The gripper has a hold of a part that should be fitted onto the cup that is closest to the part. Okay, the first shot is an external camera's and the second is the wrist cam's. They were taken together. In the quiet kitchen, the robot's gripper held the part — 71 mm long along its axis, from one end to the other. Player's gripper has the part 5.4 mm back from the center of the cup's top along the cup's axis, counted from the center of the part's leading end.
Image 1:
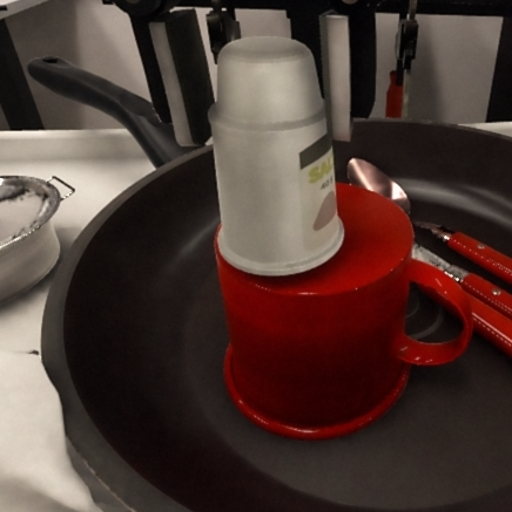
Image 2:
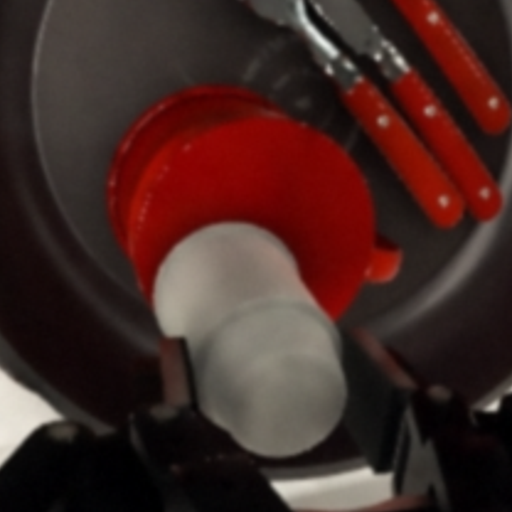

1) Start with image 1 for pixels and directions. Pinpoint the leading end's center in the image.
(282, 236)

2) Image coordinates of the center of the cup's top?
(317, 227)

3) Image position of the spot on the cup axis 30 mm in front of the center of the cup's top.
(314, 163)

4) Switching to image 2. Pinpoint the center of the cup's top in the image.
(260, 244)

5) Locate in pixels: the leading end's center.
(227, 293)

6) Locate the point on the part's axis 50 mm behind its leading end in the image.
(267, 367)

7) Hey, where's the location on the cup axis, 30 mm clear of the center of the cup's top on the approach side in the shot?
(287, 275)

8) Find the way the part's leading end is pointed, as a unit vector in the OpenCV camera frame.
[-0.06, -0.26, 0.96]

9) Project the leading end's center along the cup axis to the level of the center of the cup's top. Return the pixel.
(223, 287)

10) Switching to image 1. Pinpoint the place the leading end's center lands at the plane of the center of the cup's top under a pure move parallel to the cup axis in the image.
(283, 247)

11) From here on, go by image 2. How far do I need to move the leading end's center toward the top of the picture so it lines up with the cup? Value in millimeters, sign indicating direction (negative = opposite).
14

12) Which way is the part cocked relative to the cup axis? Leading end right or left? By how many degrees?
0°
